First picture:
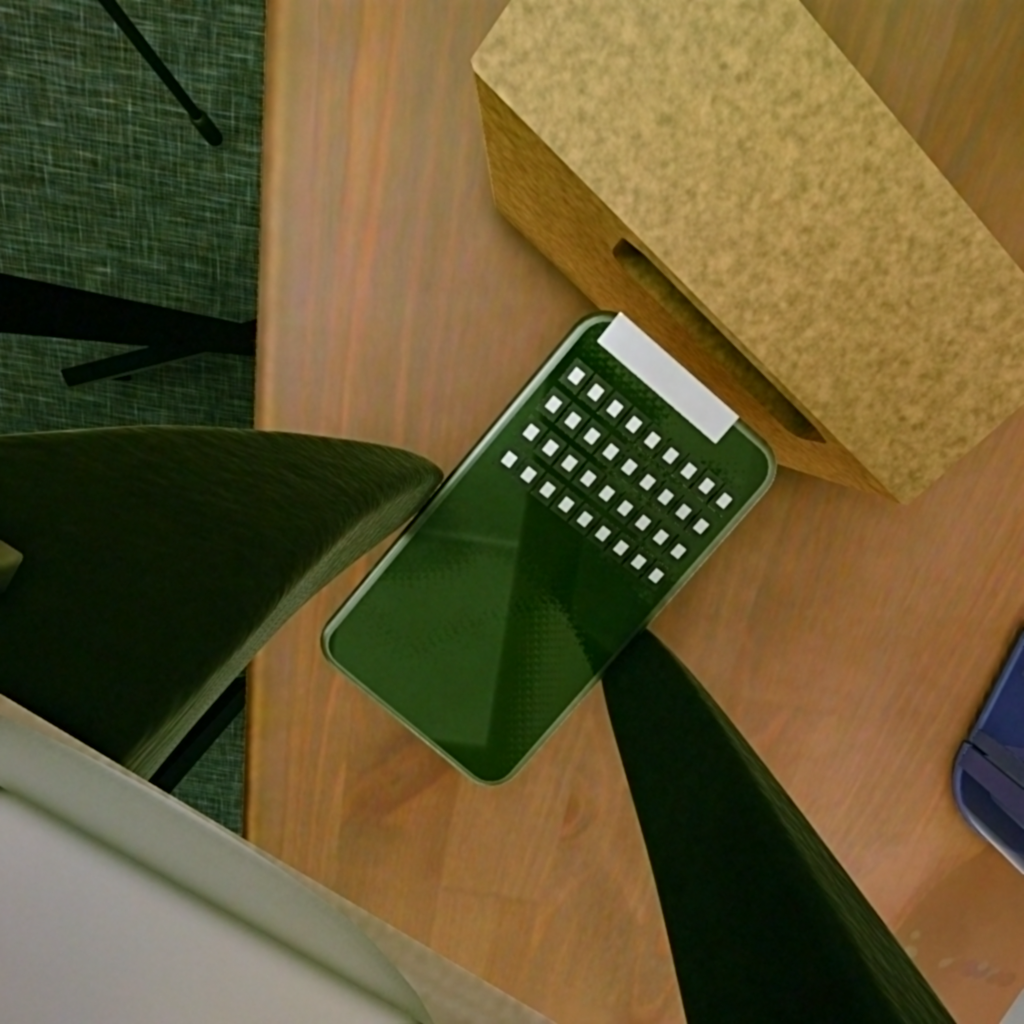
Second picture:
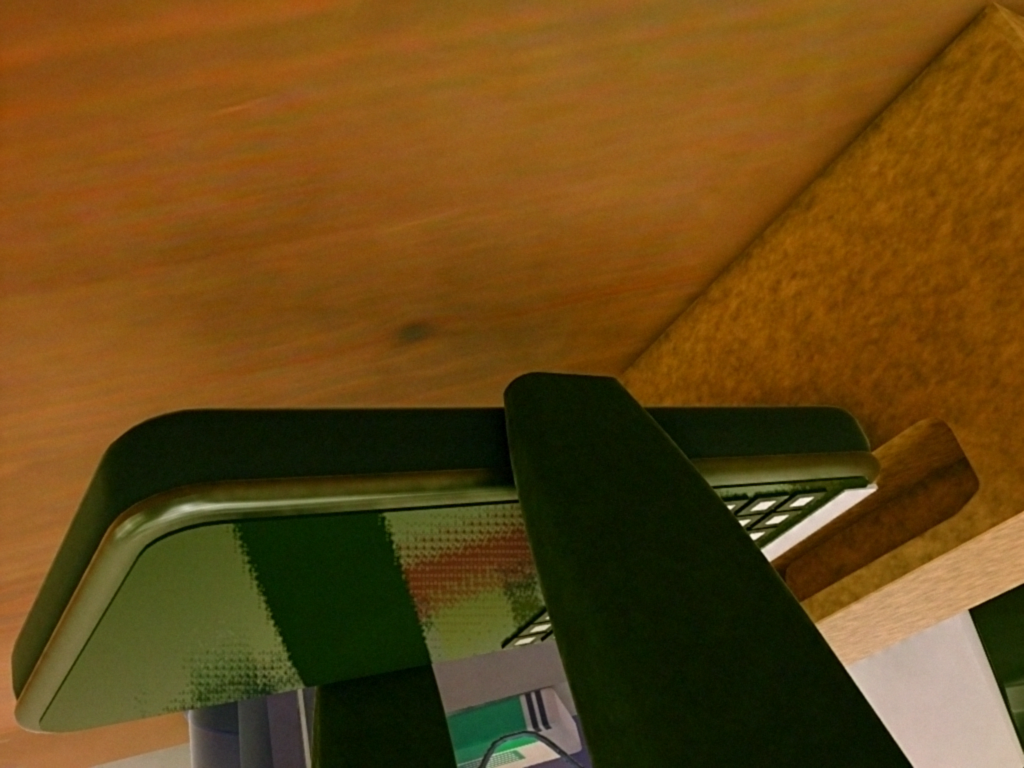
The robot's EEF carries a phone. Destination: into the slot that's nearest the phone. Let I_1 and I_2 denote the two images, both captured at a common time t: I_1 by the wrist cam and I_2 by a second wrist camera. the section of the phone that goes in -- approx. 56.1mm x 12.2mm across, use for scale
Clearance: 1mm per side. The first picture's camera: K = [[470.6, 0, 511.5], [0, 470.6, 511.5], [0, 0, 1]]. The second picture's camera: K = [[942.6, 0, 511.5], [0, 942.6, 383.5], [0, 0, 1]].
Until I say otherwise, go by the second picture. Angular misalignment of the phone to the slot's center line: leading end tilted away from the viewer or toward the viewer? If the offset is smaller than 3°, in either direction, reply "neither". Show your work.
Leading end at (770, 521)
50 mm back along its center line: (499, 552)
If it were straight, that would be at (502, 521)
The difference has a component of 4.4 px away from the viewer
At about 3.89 px/mm, that's 4.4 / 3.89 = 1.1 mm
Its tail end leans asin(1.1 / 50) = 1° that way, so its leading end points toward the viewer
Answer: neither
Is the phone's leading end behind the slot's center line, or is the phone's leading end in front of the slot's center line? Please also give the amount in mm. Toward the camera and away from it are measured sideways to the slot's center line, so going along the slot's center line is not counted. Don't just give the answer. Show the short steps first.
The second picture: leading end at (770, 521), slot at (817, 540)
The first picture: leading end at (691, 379), slot at (718, 347)
Let g be the gap along the axis, d the offset away from the second picture's camera, and s the offset downward in the second picture
s ≈ -3.2 mm
In the second picture it looks 6.9 mm out along the axis: 0.65 g + 0.76 d + 0.01 s = 6.9
In the first picture it looks 8.0 mm out along the axis: 0.96 g + 0.18 d - 0.22 s = 8.0
Solving: g = 7.0 mm, d = 3.1 mm
Answer: 3.1 mm behind
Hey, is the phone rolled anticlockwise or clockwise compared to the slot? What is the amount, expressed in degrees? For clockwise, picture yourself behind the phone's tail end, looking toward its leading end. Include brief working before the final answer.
Across its leading end, its midline runs from (756, 490) to (785, 553)
Matched to the slot, that would run from (756, 489) to (785, 553)
So it's rolled about 1° anticlockwise
Answer: 1° anticlockwise
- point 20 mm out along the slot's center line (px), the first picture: (648, 422)
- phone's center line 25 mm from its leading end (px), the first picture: (616, 470)
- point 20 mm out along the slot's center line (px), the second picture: (725, 542)
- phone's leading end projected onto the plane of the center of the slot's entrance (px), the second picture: (801, 521)
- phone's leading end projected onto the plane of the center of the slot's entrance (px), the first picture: (715, 353)
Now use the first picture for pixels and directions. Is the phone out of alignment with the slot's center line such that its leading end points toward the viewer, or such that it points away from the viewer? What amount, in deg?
3° away
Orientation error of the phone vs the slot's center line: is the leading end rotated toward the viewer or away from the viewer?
away
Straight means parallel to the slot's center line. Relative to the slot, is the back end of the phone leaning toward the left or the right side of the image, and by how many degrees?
Toward the right side, 4 degrees
